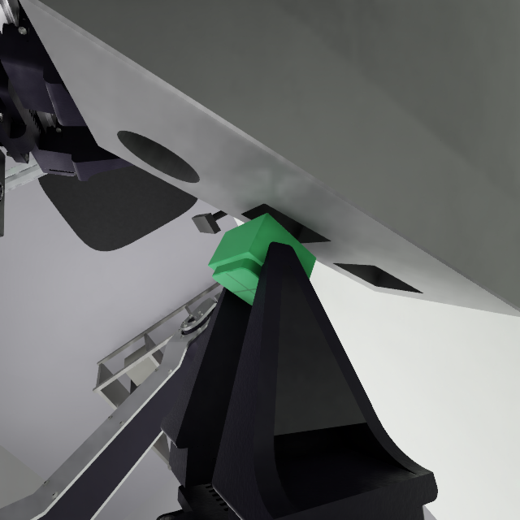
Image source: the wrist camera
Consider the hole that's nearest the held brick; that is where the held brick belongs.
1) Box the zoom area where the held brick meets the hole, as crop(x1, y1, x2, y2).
crop(180, 140, 380, 340)
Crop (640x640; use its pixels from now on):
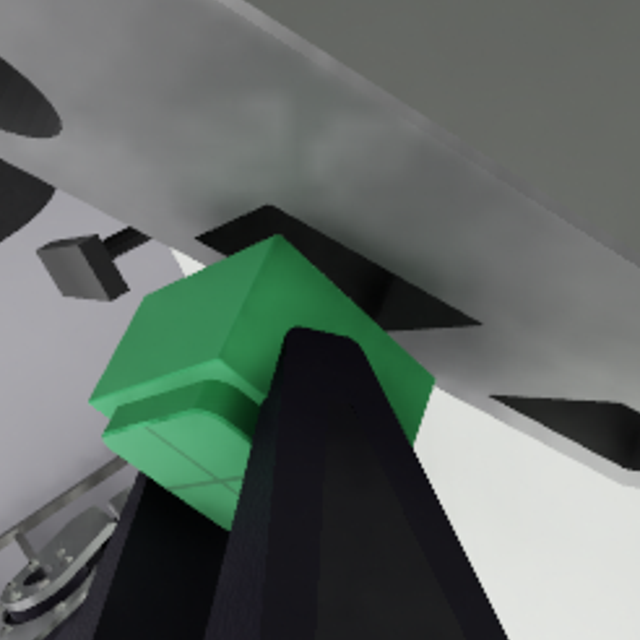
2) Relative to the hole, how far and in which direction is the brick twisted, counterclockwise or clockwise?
It's twisted 11.3° clockwise.
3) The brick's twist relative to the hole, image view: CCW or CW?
CW
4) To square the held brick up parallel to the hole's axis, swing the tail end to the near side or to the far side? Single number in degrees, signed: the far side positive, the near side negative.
21.0
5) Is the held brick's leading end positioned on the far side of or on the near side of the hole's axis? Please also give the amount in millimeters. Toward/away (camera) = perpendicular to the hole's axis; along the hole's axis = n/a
Near side, 0.7 mm
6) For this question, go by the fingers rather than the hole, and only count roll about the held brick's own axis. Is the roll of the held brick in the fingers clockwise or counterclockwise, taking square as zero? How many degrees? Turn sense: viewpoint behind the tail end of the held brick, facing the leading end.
Clockwise, 10.4 deg
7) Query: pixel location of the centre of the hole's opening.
[327, 278]
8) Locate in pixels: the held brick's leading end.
[284, 336]
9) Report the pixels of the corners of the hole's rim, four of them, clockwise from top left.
[192, 238], [269, 203], [485, 325], [369, 332]
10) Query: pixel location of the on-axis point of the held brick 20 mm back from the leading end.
[232, 455]
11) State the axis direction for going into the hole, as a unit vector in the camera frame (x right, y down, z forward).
[0.40, -0.91, 0.12]
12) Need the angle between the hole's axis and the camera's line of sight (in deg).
75.3 deg
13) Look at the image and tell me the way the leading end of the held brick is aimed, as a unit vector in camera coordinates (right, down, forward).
[0.36, -0.81, 0.47]
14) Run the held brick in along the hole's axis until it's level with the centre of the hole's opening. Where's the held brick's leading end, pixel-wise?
[313, 270]
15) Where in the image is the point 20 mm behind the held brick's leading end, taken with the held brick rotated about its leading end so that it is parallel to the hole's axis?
[227, 466]
